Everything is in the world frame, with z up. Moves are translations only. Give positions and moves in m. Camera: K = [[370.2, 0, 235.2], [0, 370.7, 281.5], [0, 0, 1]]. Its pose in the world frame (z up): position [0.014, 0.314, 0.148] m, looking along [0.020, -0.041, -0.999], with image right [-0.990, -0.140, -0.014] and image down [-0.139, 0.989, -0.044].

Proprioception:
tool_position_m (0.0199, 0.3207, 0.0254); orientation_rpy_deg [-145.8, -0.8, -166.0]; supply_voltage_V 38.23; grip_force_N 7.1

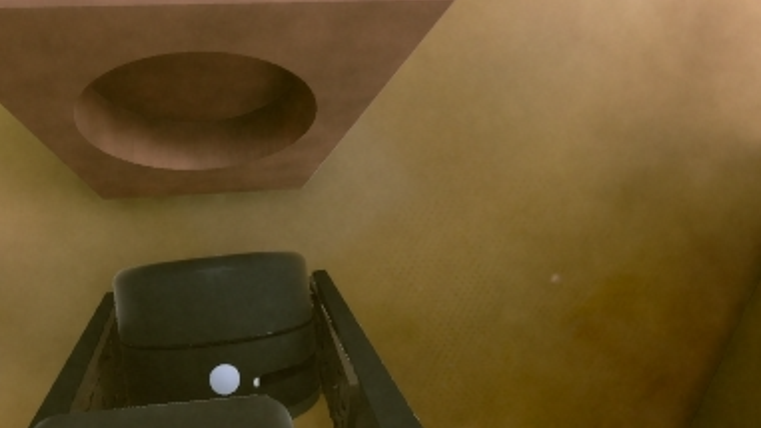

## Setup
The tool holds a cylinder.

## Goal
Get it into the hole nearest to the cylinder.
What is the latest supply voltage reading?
38.23 V
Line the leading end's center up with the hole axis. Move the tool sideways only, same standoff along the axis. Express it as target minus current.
(-0.0012, -0.0003, 0.0202)
